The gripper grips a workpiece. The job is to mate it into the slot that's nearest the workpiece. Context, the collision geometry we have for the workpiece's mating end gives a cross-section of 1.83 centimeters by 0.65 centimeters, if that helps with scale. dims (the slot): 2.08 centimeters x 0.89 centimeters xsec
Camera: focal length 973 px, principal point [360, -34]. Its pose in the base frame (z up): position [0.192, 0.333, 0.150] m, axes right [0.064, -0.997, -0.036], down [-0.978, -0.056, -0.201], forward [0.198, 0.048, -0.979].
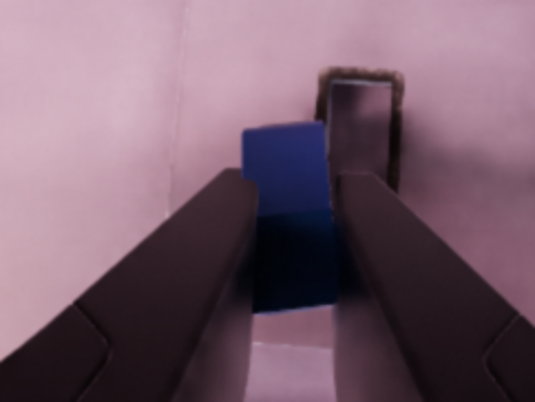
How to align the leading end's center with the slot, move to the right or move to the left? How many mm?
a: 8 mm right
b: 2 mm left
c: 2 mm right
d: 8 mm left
a
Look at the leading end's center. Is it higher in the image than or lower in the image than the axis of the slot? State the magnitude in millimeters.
Lower, 5 mm
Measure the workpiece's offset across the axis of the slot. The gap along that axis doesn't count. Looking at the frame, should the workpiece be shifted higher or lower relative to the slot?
Higher
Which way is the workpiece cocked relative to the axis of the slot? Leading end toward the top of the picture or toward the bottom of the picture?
Up
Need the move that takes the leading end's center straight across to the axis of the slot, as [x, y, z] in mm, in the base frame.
[5.3, -7.5, 0.0]
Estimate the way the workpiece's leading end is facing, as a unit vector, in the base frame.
[0.21, 0.12, -0.97]
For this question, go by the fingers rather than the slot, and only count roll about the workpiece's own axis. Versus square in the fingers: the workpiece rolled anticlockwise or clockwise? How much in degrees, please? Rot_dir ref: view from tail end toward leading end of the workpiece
Anticlockwise, 8 degrees
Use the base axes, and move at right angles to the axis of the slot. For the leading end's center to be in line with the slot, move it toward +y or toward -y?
-y
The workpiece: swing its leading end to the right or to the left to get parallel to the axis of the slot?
Right
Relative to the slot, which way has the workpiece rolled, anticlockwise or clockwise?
Anticlockwise
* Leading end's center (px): [291, 194]
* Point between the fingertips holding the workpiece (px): [289, 213]
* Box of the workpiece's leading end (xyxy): [259, 120, 324, 268]
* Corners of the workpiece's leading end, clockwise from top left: [259, 125], [310, 120], [324, 262], [273, 268]
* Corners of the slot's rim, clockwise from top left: [328, 77], [393, 81], [384, 237], [317, 233]
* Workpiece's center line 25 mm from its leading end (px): [291, 256]
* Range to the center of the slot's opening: 13.4 cm
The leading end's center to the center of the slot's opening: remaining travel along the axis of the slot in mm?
Can't tell exactly when looking along the axis: about 0 to 12 mm. A side view would help.
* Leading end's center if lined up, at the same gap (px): [353, 155]
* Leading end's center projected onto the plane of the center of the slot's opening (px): [298, 192]
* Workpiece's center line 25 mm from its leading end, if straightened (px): [266, 201]
